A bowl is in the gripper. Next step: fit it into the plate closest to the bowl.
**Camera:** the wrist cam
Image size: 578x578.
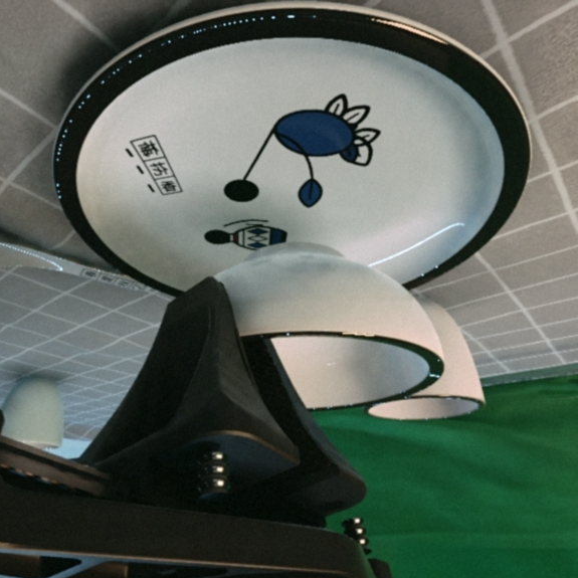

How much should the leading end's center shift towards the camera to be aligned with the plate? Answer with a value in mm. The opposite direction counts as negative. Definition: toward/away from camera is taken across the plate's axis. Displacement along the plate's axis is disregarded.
+14.0
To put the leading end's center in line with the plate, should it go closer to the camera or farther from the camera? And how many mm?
Closer, 14.0 mm
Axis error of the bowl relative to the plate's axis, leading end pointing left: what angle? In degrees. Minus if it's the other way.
+1
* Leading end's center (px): (293, 271)
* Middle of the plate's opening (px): (282, 228)
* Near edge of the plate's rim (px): (276, 30)
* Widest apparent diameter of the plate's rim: 445 px
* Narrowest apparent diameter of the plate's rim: 277 px
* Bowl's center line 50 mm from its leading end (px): (298, 377)
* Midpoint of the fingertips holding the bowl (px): (209, 310)
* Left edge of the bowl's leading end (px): (237, 274)
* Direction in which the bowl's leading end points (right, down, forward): [-0.01, -0.92, 0.40]
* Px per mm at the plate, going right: 2.3
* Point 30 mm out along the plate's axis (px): (283, 289)
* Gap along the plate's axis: 14.0 mm
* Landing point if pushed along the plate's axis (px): (292, 245)
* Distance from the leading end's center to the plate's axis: 14.7 mm
